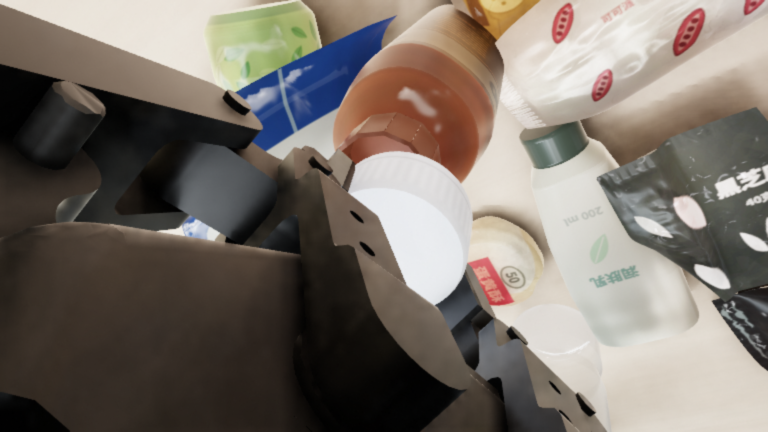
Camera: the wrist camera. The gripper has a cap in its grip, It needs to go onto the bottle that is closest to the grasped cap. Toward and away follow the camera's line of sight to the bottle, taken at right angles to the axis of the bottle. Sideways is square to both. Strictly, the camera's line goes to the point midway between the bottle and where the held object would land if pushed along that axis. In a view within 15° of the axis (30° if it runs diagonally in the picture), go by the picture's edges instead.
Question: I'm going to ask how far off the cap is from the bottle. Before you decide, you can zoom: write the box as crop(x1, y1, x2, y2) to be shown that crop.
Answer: crop(290, 70, 550, 330)
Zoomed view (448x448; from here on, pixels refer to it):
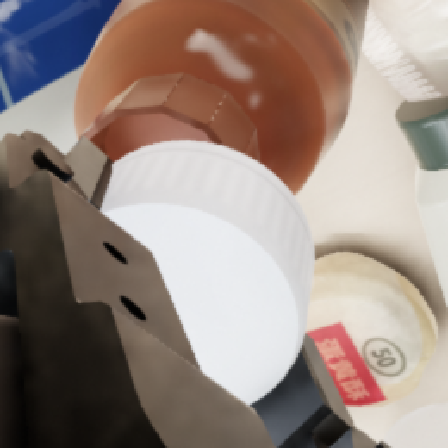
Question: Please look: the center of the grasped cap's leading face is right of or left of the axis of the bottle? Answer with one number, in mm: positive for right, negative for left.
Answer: 10.3
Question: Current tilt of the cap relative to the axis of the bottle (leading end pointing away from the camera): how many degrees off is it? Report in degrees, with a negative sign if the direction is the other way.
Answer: 1
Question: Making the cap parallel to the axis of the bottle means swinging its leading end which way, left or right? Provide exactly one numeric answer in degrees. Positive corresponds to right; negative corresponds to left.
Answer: 2
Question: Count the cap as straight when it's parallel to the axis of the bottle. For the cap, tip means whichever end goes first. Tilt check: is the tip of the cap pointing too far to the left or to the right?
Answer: left
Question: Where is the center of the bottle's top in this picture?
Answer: (155, 192)
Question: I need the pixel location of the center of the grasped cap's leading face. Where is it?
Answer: (194, 247)
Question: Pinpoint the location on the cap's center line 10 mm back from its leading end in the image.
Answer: (182, 279)
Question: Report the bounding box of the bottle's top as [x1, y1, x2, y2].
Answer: [69, 105, 246, 270]
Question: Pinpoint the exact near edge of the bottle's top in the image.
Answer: (192, 116)
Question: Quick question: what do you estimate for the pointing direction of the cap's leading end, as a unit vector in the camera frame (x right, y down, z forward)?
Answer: [0.21, -0.49, 0.84]
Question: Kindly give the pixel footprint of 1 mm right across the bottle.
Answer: 5.6
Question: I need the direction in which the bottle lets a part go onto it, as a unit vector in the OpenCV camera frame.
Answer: [0.25, -0.49, 0.83]
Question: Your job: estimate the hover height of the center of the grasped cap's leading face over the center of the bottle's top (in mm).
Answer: 15.5 mm
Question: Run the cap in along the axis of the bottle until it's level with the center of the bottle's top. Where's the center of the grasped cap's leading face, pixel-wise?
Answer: (213, 204)
